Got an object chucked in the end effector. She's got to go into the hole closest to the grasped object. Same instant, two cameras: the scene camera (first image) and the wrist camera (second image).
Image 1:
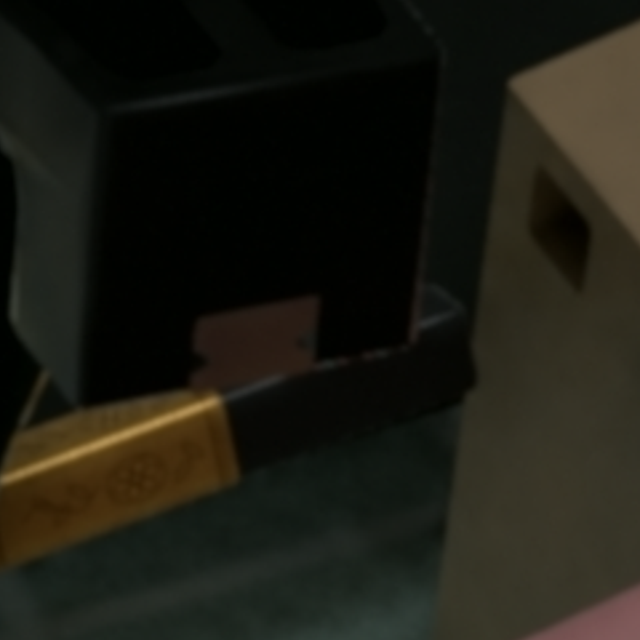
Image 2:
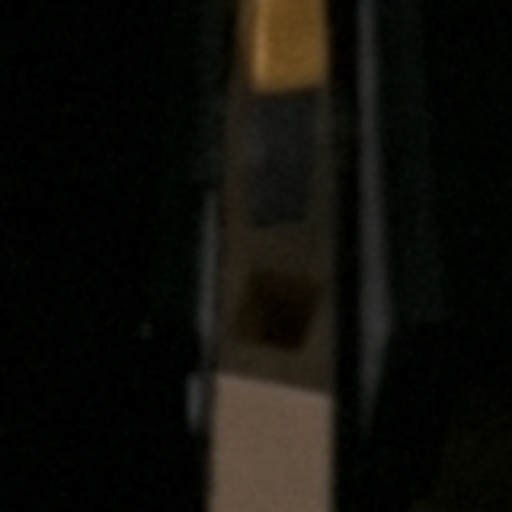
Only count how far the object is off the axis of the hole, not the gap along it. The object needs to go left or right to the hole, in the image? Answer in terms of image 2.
Left

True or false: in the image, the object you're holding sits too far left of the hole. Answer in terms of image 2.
False

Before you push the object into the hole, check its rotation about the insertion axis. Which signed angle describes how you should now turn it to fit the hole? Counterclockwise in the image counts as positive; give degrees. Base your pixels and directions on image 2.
-29.3°

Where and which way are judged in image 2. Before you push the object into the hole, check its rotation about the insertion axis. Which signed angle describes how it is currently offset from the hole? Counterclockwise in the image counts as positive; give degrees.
+29.3°

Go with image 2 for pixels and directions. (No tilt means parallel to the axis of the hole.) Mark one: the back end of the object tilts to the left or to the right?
right

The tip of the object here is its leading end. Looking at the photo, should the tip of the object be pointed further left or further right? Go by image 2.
It should be pointed further right.

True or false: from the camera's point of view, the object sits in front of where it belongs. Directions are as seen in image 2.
False
